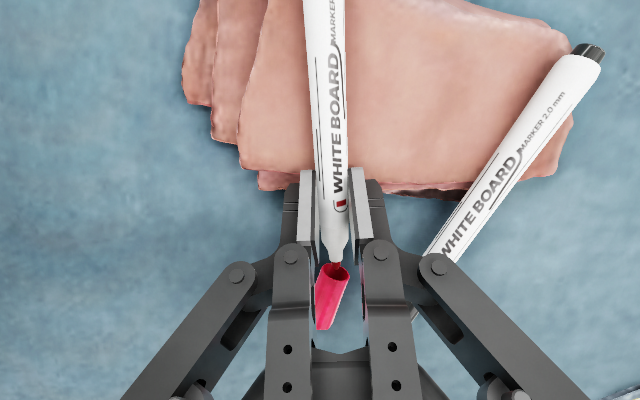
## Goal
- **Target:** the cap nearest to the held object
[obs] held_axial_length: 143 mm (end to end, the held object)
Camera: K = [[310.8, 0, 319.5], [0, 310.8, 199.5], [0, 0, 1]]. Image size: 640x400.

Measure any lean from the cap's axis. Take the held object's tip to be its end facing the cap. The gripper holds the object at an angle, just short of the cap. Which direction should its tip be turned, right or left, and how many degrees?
Left, 20 degrees
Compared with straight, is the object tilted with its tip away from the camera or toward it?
It's tilted with its tip away from the camera.
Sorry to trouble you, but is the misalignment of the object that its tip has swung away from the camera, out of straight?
Yes
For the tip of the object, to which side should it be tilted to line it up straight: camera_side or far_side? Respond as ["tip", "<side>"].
["tip", "camera_side"]
